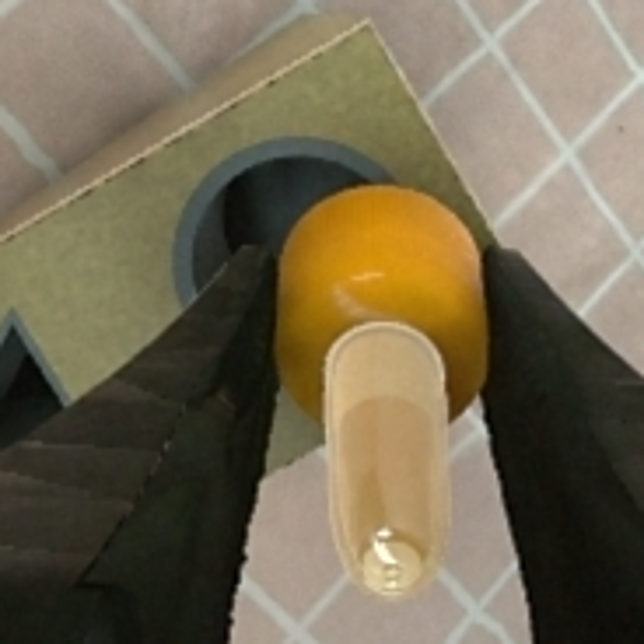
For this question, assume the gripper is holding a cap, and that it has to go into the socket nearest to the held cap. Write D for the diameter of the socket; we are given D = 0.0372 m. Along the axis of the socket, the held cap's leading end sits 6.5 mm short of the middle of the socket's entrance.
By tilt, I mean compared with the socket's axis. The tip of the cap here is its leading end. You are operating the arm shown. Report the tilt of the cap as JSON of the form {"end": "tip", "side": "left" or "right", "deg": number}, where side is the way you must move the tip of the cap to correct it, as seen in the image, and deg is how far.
{"end": "tip", "side": "right", "deg": 3}

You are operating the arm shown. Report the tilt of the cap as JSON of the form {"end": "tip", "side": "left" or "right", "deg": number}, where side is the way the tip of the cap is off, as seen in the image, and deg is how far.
{"end": "tip", "side": "left", "deg": 3}

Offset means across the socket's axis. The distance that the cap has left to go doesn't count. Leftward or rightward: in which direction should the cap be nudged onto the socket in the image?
Leftward

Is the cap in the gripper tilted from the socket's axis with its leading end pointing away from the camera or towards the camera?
towards

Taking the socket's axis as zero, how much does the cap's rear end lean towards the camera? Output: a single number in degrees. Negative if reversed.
-12

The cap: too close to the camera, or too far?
Too close

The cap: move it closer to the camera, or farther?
Farther

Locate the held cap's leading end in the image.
(379, 273)

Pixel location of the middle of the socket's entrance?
(299, 263)

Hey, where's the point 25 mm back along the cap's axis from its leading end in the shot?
(385, 387)

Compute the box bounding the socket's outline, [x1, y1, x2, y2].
[191, 155, 408, 369]

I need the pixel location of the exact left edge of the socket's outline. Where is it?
(191, 248)

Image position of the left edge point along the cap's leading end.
(280, 263)

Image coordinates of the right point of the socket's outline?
(407, 277)

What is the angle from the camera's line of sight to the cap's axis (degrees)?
34

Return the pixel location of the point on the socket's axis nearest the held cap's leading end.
(295, 277)

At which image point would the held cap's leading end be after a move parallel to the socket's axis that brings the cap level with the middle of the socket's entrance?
(379, 259)

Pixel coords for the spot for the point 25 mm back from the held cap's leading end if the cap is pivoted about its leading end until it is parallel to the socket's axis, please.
(381, 348)
